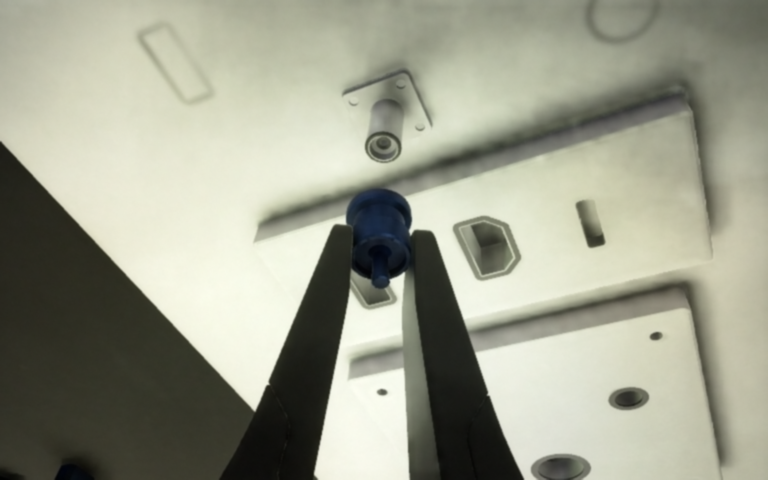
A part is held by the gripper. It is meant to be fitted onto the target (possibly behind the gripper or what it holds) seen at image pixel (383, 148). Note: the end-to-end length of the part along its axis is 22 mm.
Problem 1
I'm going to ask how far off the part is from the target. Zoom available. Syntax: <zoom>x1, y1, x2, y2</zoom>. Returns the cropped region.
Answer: <zoom>270, 120, 490, 340</zoom>
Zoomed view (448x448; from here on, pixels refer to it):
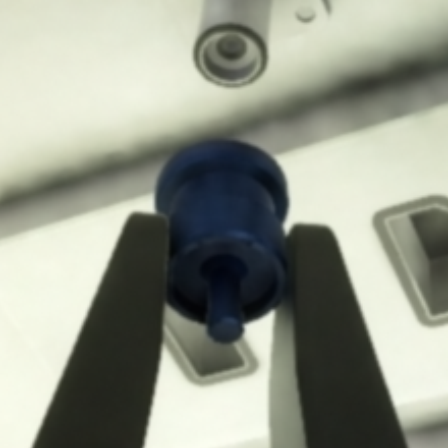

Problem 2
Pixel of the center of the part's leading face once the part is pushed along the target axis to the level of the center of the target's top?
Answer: (229, 121)

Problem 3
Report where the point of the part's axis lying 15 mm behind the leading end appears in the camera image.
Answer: (224, 284)

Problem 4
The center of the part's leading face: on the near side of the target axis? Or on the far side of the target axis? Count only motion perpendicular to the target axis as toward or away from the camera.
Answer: far side

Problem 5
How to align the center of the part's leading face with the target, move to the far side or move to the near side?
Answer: near side

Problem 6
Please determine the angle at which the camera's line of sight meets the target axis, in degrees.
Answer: 33

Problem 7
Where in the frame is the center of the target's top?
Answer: (230, 58)

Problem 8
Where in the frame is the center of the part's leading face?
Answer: (221, 189)

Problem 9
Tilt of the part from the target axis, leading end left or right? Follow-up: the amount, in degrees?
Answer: 5° left

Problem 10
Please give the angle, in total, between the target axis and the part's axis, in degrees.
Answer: 5
